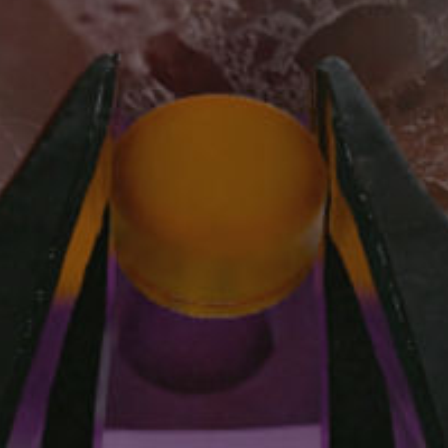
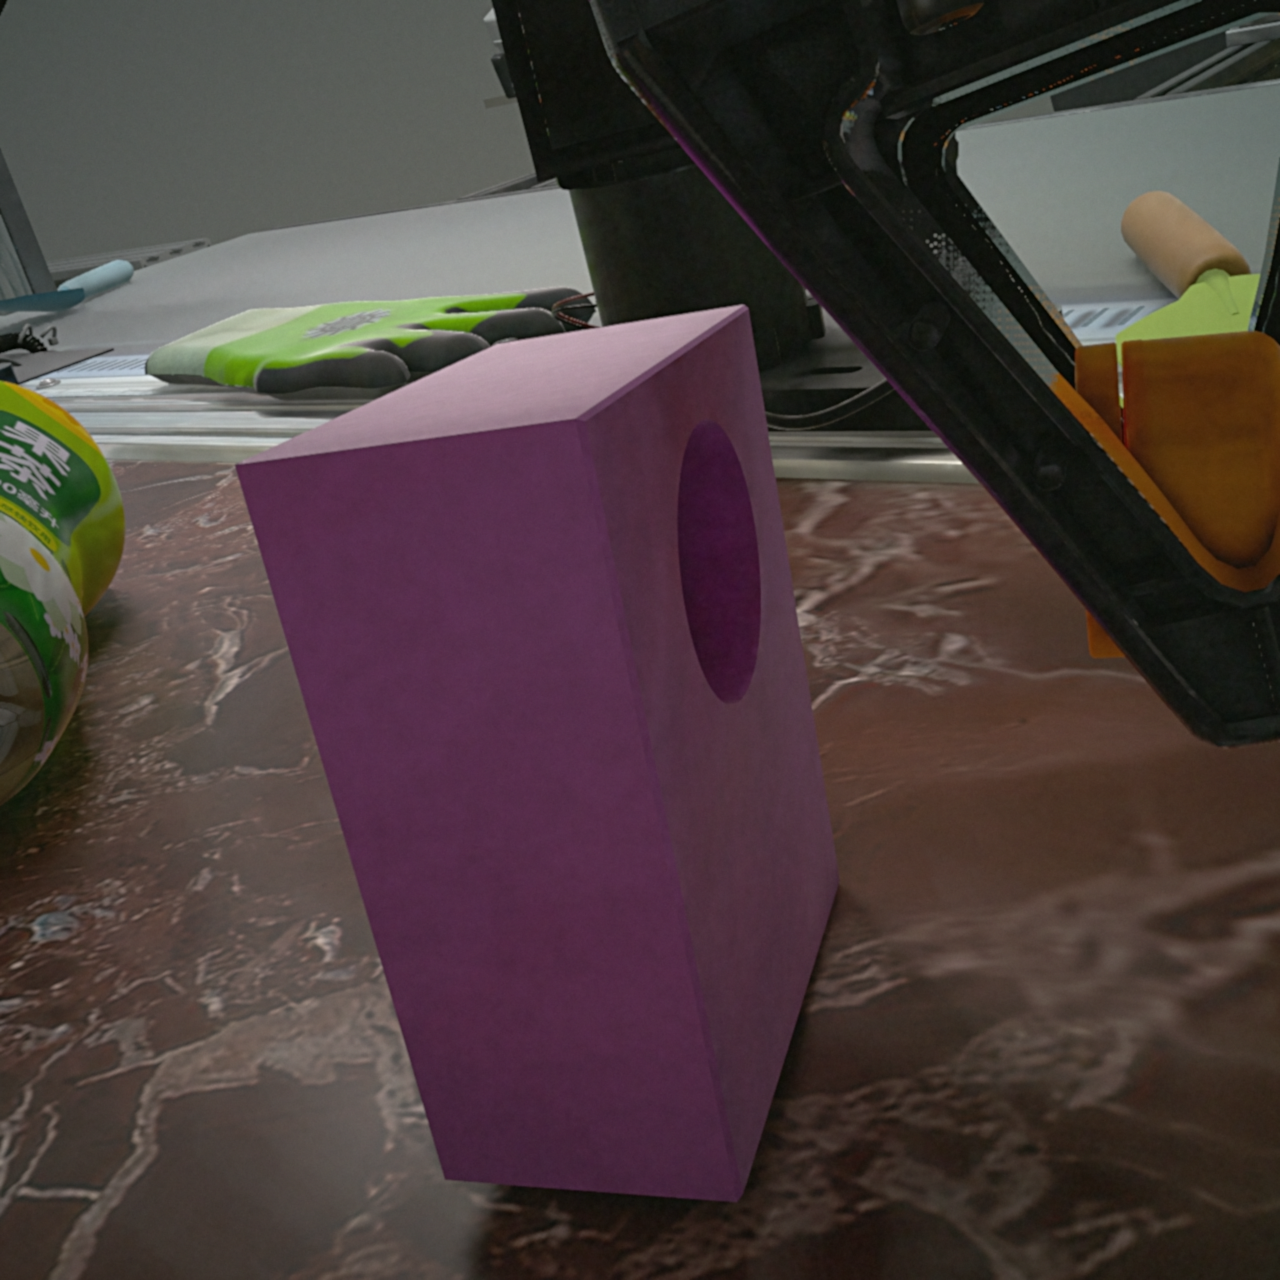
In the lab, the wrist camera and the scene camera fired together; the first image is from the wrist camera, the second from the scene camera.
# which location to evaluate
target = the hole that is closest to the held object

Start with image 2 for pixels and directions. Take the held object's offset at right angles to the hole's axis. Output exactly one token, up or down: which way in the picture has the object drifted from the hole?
up
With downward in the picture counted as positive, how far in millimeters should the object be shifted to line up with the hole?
+2.5 mm
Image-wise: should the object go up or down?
Down
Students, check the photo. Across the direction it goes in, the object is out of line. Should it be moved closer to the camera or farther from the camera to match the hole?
Farther
